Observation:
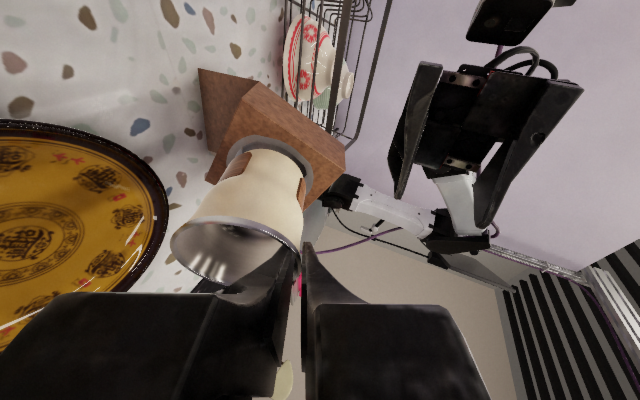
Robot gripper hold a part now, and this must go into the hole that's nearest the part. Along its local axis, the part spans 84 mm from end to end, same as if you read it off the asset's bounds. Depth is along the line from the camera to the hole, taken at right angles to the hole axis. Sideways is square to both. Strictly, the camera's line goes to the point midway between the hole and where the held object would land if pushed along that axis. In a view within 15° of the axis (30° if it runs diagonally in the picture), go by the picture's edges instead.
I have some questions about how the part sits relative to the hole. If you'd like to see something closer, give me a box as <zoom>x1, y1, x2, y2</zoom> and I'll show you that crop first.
<zoom>160, 70, 380, 290</zoom>
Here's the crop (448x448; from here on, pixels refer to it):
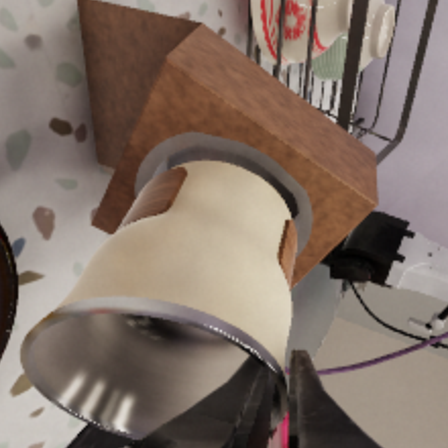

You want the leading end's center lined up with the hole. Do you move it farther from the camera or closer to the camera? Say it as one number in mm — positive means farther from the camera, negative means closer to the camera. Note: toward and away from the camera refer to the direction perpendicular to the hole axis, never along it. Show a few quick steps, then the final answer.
Leading end at (222, 223), hole at (225, 214)
Gap along the axis ≈ 11.7 mm
Pushed straight in, it lands at (228, 208)
Its miss has a component of 6.8 px closer to the camera
Scale that way ≈ 1.66 px/mm
Offset = 6.8 / 1.66 = 4.1 mm
So: 4.1
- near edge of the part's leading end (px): (244, 167)
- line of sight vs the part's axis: 41°
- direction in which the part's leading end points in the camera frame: [0.05, -0.68, 0.73]
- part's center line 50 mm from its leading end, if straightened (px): (188, 307)
